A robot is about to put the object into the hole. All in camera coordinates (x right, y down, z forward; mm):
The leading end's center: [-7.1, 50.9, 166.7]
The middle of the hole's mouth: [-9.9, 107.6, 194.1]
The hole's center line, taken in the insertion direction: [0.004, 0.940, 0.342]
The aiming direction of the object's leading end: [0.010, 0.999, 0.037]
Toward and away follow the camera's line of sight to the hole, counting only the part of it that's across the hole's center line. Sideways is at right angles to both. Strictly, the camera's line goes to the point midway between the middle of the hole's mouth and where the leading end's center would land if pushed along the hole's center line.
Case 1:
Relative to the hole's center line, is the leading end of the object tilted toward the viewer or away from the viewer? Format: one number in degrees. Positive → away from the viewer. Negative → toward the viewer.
-18

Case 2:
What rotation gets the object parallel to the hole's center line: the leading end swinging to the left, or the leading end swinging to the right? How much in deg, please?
right, 1°

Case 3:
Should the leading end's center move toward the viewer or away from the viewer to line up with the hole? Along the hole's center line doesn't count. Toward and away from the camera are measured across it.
away

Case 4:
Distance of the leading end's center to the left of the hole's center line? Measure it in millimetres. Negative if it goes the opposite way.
-2.7
